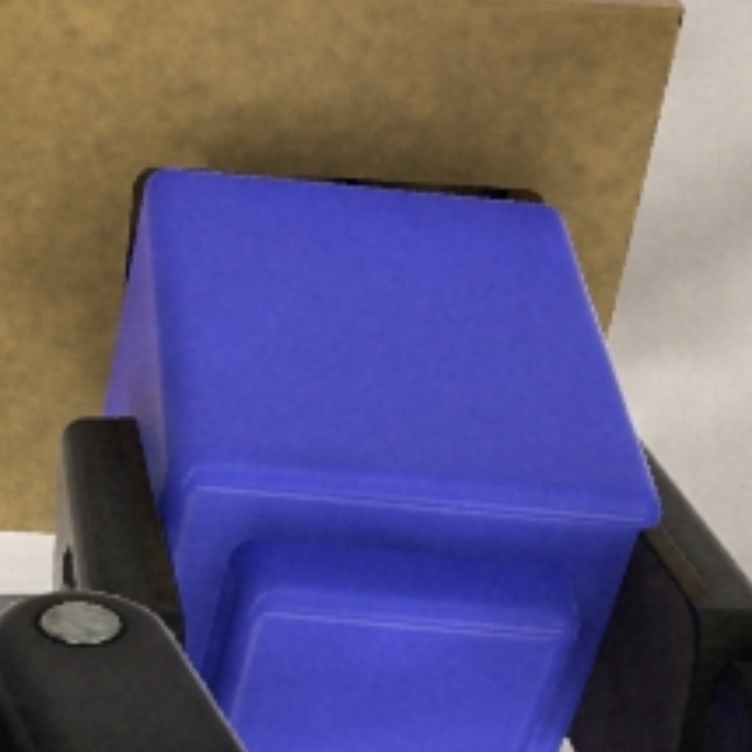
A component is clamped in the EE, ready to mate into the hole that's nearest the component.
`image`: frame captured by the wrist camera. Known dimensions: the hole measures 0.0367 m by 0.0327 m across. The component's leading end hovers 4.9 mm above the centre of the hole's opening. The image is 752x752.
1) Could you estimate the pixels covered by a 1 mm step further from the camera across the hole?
9.3

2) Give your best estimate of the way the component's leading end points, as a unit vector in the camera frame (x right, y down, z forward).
[0.01, -0.66, 0.76]

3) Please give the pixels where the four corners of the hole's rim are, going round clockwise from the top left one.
x=135, y=165, x=549, y=190, x=485, y=496, x=107, y=472

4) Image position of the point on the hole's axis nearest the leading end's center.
x=322, y=365

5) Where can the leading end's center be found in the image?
x=318, y=325

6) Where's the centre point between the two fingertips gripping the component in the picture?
x=330, y=516

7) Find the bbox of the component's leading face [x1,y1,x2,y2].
[96, 157, 564, 473]

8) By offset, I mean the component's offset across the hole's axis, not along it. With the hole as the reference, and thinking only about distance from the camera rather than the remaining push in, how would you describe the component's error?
Closer to the camera than the target

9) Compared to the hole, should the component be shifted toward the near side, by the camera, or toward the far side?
Toward the far side, 4.2 mm.

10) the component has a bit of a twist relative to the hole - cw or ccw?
cw

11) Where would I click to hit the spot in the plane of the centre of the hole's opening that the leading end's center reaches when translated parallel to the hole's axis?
x=313, y=299

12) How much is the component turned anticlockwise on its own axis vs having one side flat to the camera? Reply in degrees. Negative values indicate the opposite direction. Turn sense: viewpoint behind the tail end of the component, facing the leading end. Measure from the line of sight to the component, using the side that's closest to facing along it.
-20

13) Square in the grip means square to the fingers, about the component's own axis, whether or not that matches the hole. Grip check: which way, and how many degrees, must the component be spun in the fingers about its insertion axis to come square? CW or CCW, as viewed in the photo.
CCW 4°

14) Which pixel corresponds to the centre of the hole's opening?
x=317, y=338

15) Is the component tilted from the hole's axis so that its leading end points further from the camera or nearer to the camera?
Nearer

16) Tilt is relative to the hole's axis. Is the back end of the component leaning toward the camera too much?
No
